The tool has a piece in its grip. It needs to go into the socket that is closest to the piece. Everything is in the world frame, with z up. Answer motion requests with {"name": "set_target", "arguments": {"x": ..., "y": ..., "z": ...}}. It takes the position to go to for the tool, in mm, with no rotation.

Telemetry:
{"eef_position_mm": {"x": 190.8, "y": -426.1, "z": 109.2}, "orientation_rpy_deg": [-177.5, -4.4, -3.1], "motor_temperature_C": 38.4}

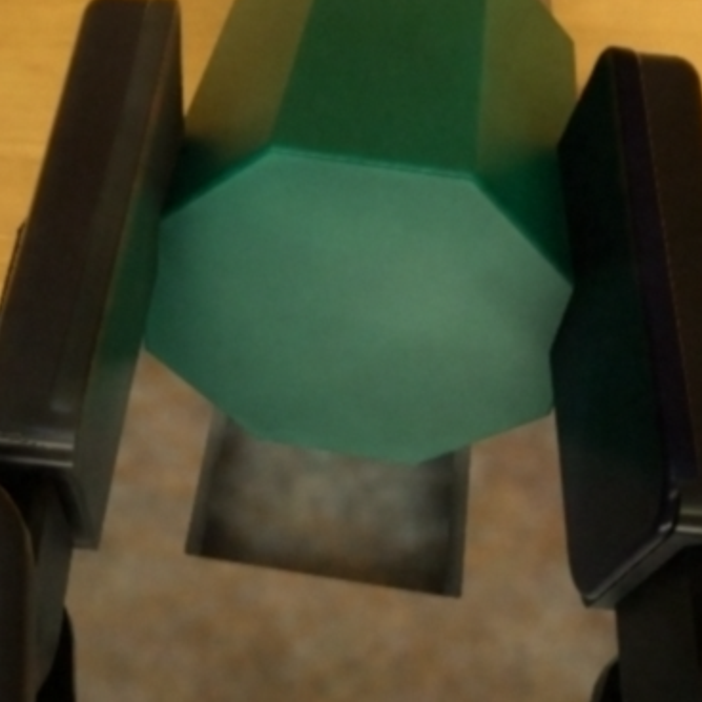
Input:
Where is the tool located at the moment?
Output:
{"x": 190.8, "y": -426.1, "z": 109.2}
